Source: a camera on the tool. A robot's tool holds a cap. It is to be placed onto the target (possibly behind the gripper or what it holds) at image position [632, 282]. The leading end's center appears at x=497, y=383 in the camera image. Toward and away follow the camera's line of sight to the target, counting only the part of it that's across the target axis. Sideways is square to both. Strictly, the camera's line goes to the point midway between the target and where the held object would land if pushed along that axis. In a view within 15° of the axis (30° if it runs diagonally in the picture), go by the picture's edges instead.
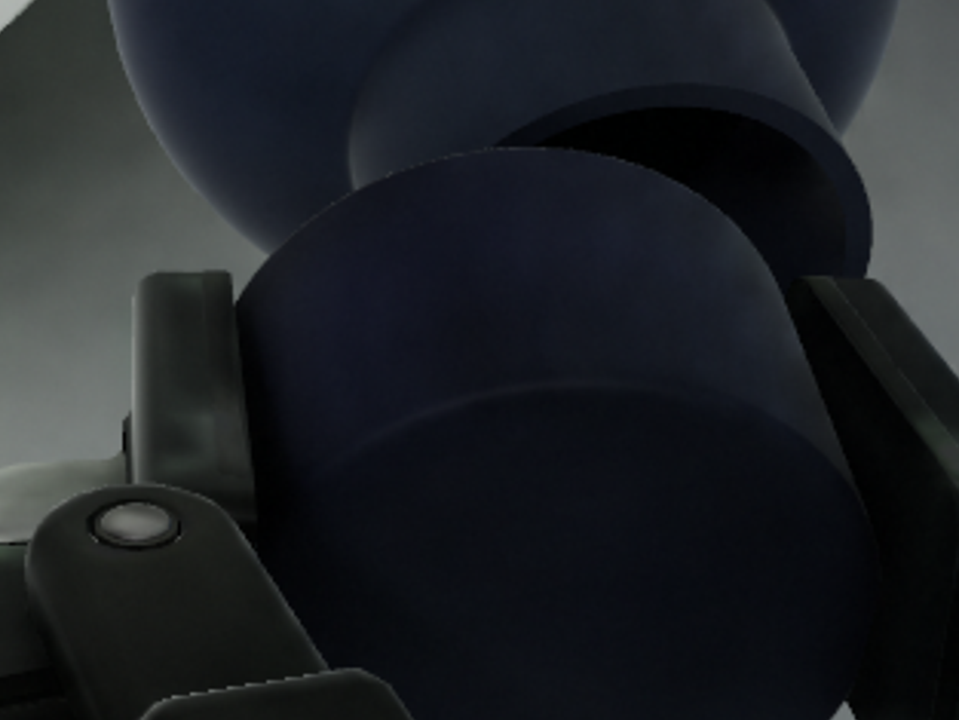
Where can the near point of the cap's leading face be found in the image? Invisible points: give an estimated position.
x=413, y=156
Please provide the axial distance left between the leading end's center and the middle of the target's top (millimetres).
7.0 mm
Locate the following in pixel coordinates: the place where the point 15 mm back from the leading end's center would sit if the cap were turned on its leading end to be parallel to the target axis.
x=542, y=531
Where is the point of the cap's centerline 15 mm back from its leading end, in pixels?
x=526, y=520
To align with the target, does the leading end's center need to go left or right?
right
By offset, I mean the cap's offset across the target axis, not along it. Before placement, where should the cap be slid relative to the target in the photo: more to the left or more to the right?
It should be slid more to the right.
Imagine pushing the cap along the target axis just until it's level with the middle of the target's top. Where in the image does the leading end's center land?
x=478, y=320
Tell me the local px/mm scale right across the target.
13.5
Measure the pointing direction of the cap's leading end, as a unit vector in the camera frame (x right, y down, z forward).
[0.00, -0.56, 0.83]
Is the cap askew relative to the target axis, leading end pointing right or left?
right
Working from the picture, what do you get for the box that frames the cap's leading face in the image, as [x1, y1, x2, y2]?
[210, 141, 789, 592]
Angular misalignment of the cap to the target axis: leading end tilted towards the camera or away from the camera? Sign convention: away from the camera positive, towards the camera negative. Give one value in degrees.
5
